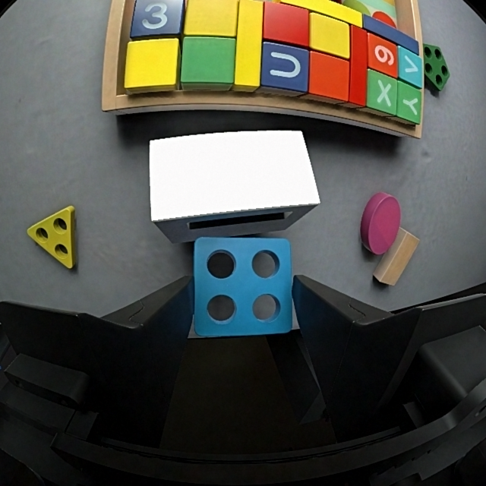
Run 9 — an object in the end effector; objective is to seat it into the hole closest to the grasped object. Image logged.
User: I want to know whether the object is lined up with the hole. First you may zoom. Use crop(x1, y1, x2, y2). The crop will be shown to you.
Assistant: crop(130, 150, 340, 360)
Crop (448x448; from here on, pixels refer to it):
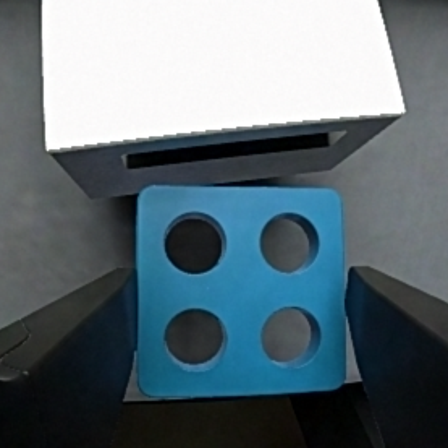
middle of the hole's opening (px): (234, 149)
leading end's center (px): (239, 190)
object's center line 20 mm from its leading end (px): (240, 281)
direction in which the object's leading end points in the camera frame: [-0.01, -0.98, 0.18]
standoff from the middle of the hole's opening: 9 mm
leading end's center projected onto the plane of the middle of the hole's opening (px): (234, 150)
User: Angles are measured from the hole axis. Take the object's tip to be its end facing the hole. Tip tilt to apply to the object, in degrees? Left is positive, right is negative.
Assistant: +7.7°
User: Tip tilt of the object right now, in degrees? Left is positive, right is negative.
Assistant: -7.7°
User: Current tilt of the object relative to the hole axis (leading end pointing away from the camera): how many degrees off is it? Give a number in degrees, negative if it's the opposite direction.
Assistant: 1.6
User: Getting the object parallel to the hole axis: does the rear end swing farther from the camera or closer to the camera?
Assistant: farther
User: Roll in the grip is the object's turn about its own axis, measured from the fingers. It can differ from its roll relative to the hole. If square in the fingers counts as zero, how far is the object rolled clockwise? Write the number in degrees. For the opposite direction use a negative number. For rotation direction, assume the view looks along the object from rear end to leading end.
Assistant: 6.4
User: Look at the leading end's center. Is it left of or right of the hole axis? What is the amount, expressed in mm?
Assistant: 0 mm
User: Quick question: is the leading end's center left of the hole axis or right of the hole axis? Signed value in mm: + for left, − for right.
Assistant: 0
